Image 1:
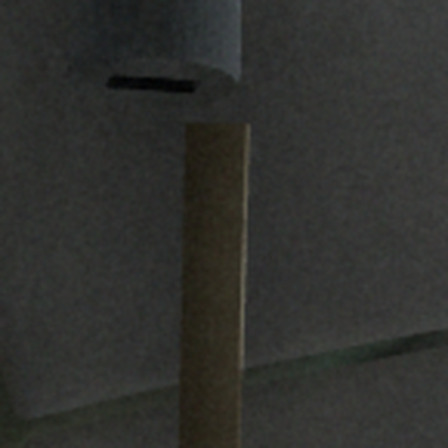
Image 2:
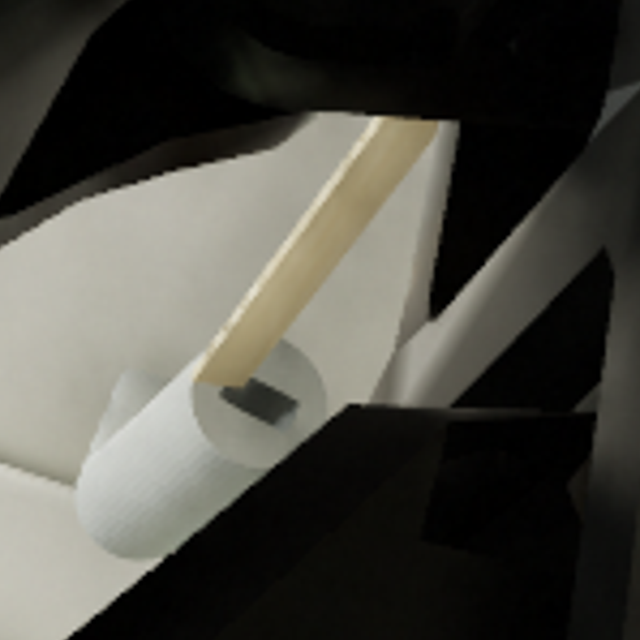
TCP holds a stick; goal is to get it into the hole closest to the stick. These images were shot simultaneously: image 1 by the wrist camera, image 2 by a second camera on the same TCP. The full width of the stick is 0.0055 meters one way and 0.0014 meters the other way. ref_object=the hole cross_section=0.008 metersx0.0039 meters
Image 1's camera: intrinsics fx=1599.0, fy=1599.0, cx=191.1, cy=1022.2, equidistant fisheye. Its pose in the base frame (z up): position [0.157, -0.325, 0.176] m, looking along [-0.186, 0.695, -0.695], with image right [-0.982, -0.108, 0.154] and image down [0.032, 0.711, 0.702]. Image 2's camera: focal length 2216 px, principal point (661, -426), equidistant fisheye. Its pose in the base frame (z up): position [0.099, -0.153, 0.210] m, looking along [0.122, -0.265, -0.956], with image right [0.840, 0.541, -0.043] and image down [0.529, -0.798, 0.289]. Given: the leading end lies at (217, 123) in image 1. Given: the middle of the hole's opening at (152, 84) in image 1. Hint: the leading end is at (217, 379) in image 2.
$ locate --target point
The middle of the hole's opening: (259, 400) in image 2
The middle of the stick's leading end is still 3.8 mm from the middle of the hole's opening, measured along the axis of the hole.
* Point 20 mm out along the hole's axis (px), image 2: (324, 347)
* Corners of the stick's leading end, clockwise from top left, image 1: (184, 122), (246, 122), (250, 124), (188, 123)
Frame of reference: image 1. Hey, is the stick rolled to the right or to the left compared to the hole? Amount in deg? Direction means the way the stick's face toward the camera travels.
25° left
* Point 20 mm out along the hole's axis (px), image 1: (147, 299)
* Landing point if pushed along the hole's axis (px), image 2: (206, 388)
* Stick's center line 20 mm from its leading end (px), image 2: (288, 283)
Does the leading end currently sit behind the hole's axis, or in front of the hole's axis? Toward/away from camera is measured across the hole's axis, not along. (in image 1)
In front
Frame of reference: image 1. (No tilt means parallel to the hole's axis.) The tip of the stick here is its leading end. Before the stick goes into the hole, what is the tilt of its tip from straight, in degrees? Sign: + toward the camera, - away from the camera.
+12°
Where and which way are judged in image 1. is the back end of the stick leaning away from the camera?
yes
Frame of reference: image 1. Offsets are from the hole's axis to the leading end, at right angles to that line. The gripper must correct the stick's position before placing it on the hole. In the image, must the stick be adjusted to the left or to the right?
To the left
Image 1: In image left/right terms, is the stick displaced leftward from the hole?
No
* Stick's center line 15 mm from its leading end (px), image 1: (213, 289)
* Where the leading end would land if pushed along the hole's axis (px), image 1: (218, 83)
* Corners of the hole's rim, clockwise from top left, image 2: (233, 365), (301, 403), (286, 434), (218, 397)
